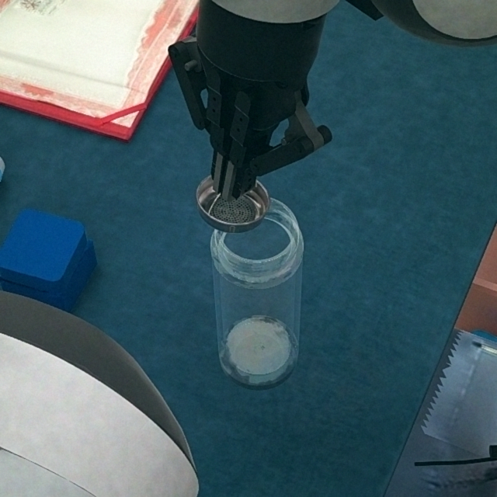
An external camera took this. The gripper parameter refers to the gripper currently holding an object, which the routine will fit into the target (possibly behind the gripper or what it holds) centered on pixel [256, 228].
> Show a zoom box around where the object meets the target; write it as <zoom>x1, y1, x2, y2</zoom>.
<zoom>120, 70, 370, 320</zoom>
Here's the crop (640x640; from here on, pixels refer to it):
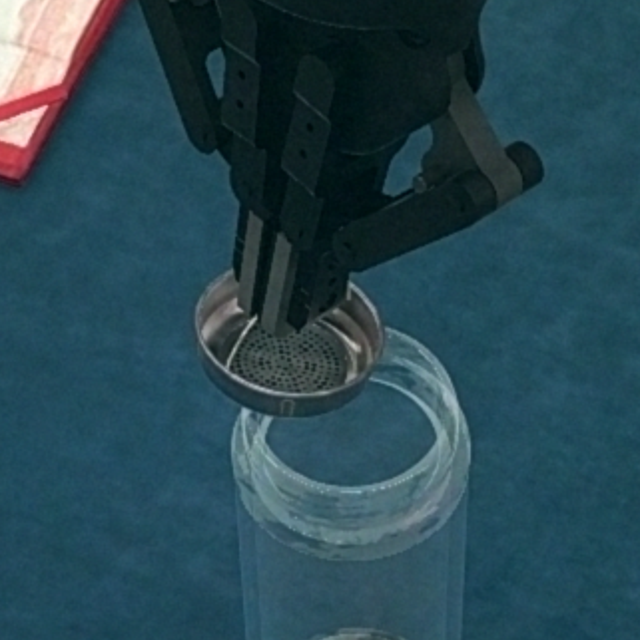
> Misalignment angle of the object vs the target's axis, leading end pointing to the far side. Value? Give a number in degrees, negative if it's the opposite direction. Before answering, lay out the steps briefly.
Leading end at (283,363)
10 mm back along its center line: (287,338)
If it were straight, that would be at (282,342)
The difference has a component of 4.3 px to the far side
At about 3.0 px/mm, that's 4.3 / 3.0 = 1.4 mm
Its top leans asin(1.4 / 10) = 8° that way, so its leading end points to the near side
=> -8
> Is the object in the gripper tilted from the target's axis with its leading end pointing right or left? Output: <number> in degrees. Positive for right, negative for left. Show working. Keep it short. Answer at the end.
Leading end at (283,363)
10 mm back along its center line: (287,338)
If it were straight, that would be at (282,342)
The difference has a component of 5.4 px right
At about 3.7 px/mm, that's 5.4 / 3.7 = 1.5 mm
Its top leans asin(1.5 / 10) = 9° that way, so its leading end points left
=> -9
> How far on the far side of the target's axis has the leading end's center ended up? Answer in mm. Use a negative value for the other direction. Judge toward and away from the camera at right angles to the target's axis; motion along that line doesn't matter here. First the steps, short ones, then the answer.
Leading end at (283,363), target at (350,406)
Gap along the axis ≈ 15.7 mm
Pushed straight in, it lands at (284,396)
Its miss has a component of 11.2 px to the far side
Scale that way ≈ 2.97 px/mm
Offset = 11.2 / 2.97 = 3.8 mm
=> +3.8
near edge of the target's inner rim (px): (352,485)
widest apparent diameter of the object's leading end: 158 px
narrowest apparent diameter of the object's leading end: 113 px
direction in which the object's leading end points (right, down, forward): [-0.13, 0.66, 0.74]
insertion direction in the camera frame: [0.01, 0.55, 0.84]
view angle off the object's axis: 44 deg
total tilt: 12 deg
